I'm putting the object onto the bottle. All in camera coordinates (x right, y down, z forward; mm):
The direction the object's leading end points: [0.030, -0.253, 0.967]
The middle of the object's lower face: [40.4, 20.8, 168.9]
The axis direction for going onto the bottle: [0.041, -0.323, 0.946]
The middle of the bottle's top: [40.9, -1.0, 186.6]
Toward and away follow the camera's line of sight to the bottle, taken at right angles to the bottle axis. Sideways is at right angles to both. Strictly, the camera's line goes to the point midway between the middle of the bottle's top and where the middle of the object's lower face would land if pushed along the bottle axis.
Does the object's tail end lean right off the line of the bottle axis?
Yes
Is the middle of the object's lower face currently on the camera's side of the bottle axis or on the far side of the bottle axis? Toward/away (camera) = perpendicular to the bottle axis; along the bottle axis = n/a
Far side
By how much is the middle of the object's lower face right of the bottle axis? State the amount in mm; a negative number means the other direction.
-6
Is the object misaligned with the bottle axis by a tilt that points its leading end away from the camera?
Yes
